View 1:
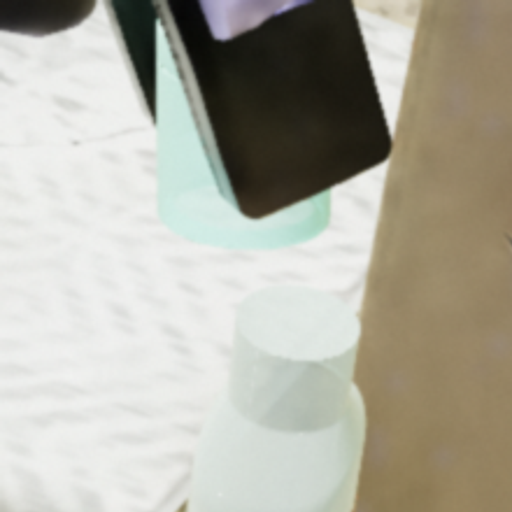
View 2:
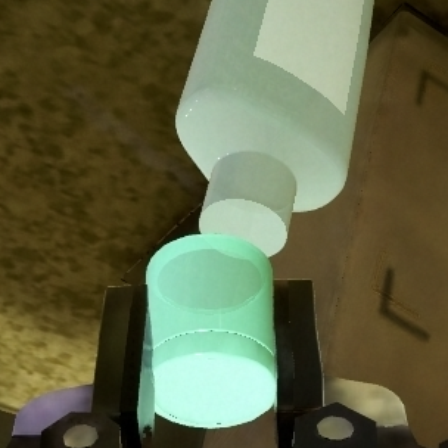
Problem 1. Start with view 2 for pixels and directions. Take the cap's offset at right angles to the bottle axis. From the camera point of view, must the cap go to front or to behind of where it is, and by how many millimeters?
To behind, 10 mm
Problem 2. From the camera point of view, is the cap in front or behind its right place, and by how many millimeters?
In front, 10 mm
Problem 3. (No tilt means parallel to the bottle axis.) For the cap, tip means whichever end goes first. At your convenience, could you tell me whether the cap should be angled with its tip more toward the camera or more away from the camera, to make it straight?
Toward
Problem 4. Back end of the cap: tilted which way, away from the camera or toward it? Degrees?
Toward the camera, 2°
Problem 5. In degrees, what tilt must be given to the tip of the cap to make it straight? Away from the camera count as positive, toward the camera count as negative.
-2°
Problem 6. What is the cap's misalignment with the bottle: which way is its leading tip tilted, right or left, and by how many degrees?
Left, 11 degrees
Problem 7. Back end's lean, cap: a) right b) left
a
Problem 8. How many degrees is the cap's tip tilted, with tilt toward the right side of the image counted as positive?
-11°
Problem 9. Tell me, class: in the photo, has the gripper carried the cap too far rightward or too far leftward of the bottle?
It has carried it too far leftward.
